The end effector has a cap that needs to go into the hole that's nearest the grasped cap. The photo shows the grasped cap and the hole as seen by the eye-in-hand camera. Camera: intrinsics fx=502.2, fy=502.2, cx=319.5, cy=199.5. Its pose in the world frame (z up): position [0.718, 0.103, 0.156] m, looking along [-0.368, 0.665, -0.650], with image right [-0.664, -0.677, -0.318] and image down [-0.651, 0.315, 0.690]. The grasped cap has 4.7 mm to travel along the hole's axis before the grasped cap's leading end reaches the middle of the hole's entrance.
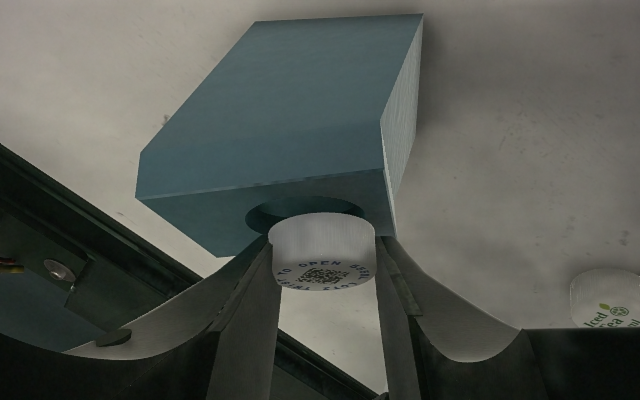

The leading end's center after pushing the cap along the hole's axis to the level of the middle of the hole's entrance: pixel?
(320, 219)
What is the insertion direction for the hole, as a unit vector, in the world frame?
[0.47, 0.00, -0.88]
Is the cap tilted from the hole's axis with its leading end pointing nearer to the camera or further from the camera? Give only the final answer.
further
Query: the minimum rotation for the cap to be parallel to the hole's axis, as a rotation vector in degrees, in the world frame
[-2, -2, -1]
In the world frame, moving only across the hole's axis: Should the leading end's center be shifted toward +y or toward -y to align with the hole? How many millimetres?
+y, 3.3 mm
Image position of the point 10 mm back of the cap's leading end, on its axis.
(322, 268)
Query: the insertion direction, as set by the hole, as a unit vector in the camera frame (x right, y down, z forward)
[-0.04, -0.92, 0.40]
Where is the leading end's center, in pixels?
(321, 234)
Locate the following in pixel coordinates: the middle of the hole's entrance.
(305, 220)
